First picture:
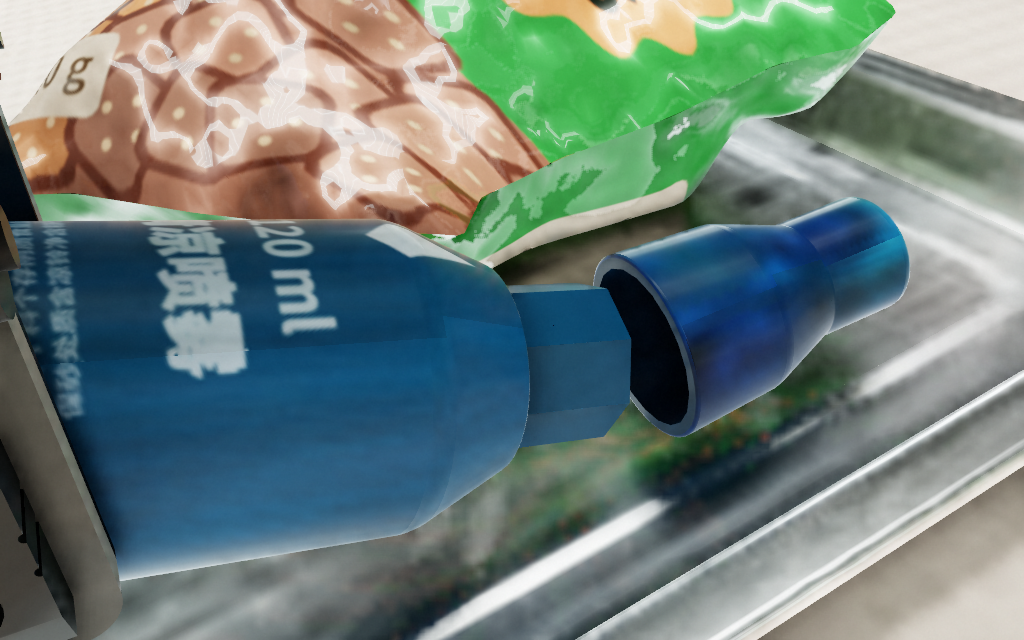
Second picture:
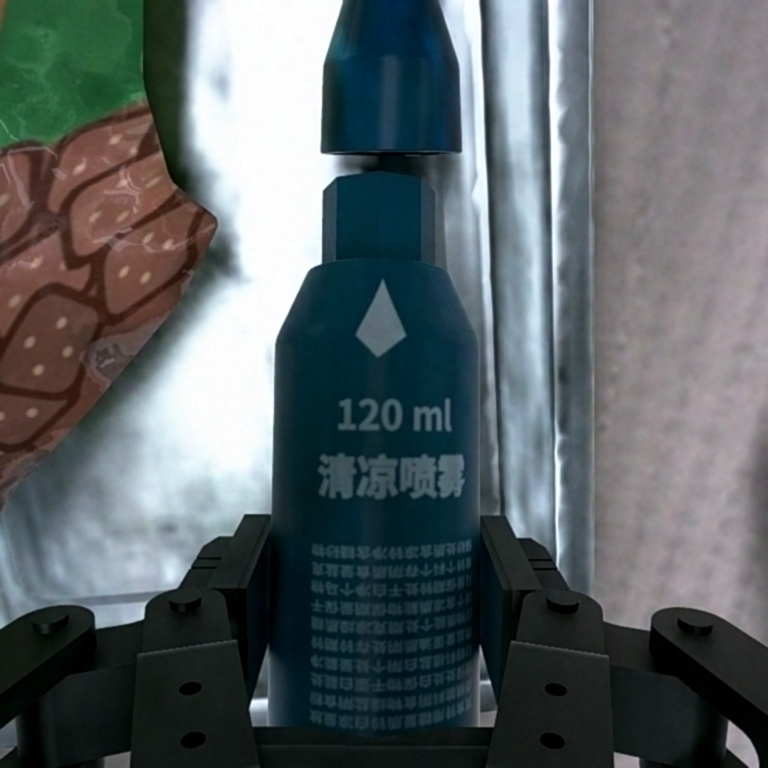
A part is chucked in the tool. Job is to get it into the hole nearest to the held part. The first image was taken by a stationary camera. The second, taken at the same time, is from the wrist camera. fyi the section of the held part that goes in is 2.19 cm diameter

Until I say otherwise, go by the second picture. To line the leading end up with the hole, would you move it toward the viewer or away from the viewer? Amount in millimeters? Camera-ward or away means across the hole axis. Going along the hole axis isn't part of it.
Toward, 0.3 mm
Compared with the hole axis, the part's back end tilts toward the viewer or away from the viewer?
Toward
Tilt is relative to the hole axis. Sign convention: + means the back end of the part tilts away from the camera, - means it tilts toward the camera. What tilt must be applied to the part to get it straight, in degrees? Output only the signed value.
+20
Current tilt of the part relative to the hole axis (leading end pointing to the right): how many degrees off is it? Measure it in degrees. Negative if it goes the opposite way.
1
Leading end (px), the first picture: (589, 358)
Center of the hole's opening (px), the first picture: (641, 347)
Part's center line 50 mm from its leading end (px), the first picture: (250, 387)
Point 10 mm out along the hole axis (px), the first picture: (582, 372)
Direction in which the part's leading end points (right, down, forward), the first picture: [0.89, -0.05, 0.45]
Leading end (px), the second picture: (378, 191)
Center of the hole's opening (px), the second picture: (391, 153)
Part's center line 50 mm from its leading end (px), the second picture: (376, 429)
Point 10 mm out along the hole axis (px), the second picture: (391, 203)
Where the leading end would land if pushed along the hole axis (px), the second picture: (378, 153)
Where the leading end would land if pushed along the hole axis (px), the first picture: (632, 340)
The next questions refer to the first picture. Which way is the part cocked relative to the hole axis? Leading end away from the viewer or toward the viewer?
Away
